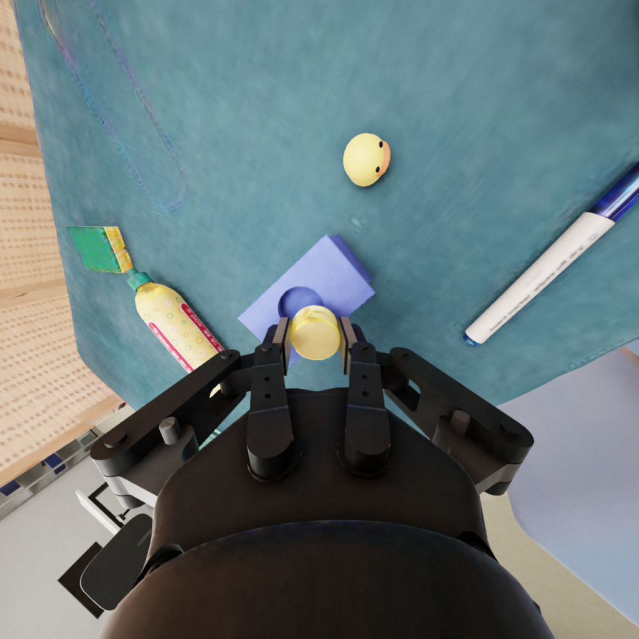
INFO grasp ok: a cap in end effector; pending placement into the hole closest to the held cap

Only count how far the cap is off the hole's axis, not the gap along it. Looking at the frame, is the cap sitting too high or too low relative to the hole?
Too low
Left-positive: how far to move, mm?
10.2 mm
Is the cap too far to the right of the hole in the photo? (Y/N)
Y
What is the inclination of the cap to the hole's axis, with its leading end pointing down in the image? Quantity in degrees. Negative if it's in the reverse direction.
-9
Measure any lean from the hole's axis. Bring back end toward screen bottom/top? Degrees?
Toward screen top, 9°
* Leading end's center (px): [314, 326]
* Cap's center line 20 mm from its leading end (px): [315, 339]
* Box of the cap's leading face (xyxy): [292, 305, 337, 345]
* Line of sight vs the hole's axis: 12°
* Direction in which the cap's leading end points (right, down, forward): [-0.04, -0.40, 0.92]
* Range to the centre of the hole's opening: 17.2 cm
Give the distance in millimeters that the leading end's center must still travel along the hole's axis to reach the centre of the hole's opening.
Can't tell exactly from nearly end-on: probably 0 to 13 mm. A look from the side would help.
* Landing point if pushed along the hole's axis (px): [314, 322]
